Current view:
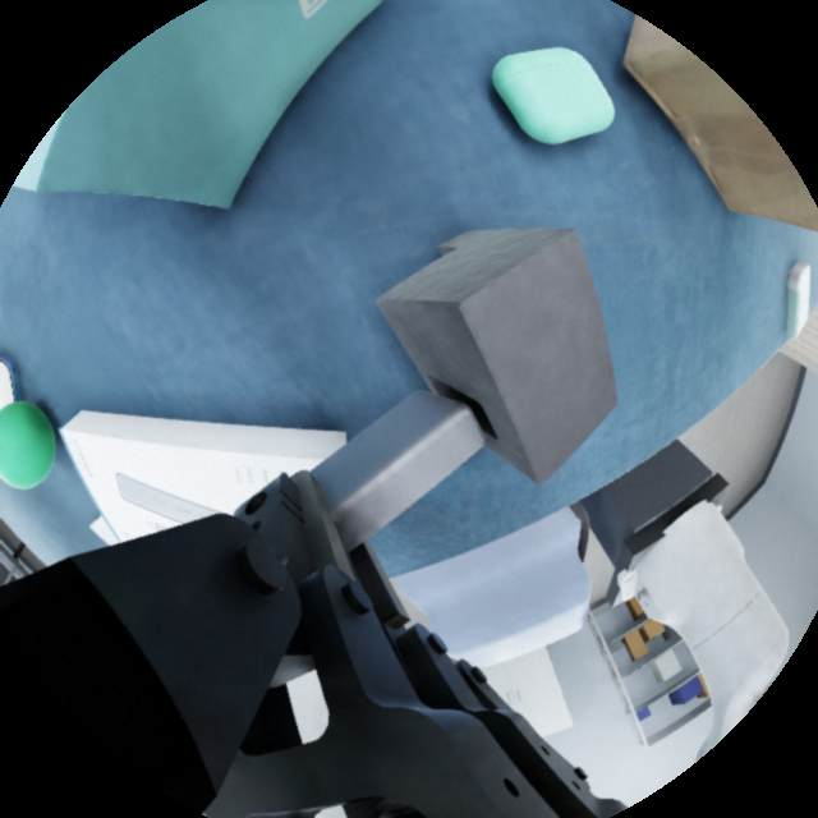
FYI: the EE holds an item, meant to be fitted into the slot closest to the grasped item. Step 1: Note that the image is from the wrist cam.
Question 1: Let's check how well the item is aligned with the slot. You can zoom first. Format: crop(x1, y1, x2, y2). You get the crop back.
crop(300, 300, 540, 540)
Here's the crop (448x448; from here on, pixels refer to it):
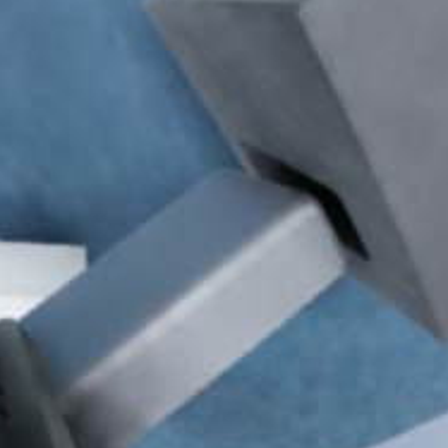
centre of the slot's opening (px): (298, 194)
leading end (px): (284, 207)
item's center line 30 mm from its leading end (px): (115, 339)
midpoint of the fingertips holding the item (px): (12, 436)
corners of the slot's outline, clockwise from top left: (235, 136), (338, 192), (373, 265), (271, 196)
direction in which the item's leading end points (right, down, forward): [0.78, -0.59, 0.20]
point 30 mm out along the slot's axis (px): (133, 325)
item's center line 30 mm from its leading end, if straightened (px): (117, 338)
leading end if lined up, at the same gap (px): (283, 207)
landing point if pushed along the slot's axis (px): (299, 195)
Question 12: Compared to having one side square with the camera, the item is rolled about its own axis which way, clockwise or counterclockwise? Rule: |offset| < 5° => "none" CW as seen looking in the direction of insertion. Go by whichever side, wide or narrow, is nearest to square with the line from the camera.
clockwise
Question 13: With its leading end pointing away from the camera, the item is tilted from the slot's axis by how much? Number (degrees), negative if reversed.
5
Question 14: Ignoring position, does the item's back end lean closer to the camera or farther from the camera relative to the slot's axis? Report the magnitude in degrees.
closer, 5°
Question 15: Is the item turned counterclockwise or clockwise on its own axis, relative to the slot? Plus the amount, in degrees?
counterclockwise, 7°
